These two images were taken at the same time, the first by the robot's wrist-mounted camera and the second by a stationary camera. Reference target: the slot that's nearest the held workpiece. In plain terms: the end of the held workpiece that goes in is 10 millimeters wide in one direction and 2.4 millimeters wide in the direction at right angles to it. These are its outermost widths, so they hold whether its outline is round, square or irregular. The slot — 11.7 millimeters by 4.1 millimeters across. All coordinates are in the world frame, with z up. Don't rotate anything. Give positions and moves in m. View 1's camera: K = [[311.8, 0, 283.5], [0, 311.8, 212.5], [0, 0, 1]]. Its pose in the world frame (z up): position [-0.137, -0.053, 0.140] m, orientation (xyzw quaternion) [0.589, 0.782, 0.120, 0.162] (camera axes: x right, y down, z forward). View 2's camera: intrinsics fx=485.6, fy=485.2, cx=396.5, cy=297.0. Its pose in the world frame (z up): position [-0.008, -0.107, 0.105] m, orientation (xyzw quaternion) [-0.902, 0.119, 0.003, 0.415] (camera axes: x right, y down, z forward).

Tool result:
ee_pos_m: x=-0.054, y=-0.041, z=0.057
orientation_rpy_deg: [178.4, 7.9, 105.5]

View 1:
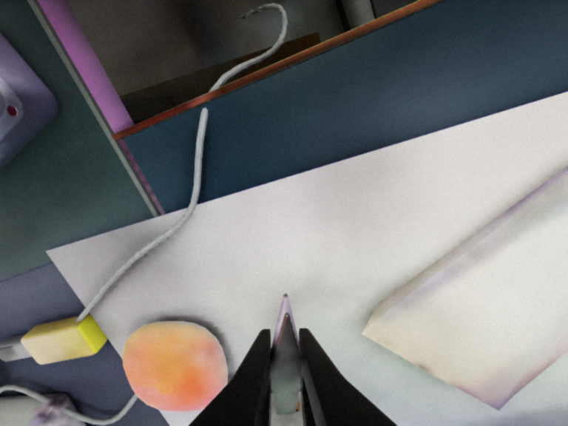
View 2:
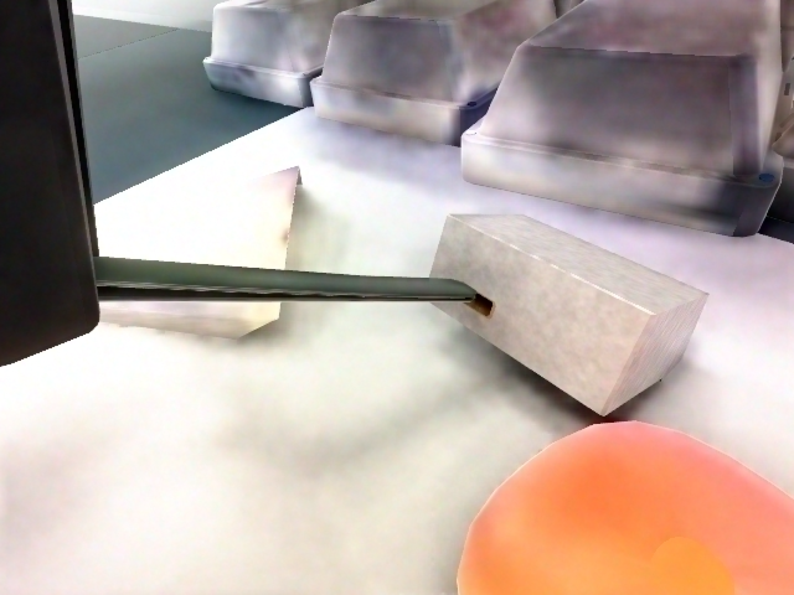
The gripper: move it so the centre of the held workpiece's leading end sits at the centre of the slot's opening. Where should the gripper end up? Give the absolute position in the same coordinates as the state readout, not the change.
x=-0.053, y=-0.040, z=0.053

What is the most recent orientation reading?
[178.4, 7.9, 105.5]
